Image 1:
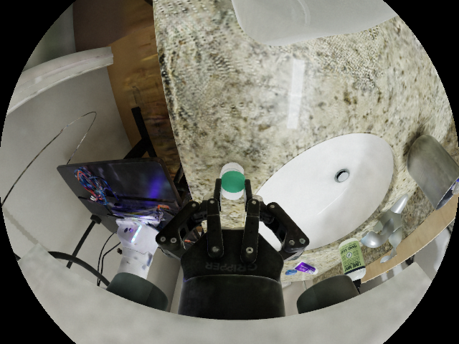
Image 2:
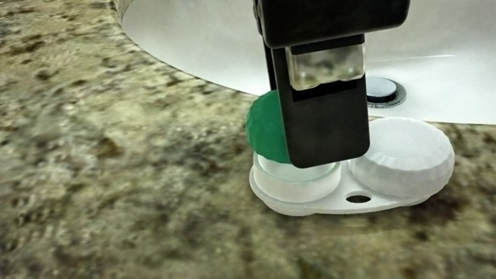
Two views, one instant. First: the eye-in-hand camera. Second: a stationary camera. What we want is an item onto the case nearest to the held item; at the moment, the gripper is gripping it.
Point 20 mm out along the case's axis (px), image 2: (297, 99)
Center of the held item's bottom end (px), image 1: (233, 180)
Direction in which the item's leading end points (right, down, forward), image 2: [0.06, 0.83, 0.55]
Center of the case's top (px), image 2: (297, 155)
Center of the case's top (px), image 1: (232, 176)

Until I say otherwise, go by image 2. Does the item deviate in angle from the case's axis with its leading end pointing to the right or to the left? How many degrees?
Right, 1 degree

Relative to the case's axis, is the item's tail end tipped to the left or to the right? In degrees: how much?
Left, 1 degree
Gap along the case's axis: 6.4 mm
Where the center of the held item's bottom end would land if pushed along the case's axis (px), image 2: (298, 151)

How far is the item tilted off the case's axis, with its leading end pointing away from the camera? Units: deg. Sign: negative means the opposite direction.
-1
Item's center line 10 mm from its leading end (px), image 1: (232, 185)
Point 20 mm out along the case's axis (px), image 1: (230, 187)
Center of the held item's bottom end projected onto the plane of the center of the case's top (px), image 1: (233, 176)

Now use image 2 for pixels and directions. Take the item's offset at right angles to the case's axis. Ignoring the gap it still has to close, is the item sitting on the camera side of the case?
No
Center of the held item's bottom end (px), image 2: (299, 134)
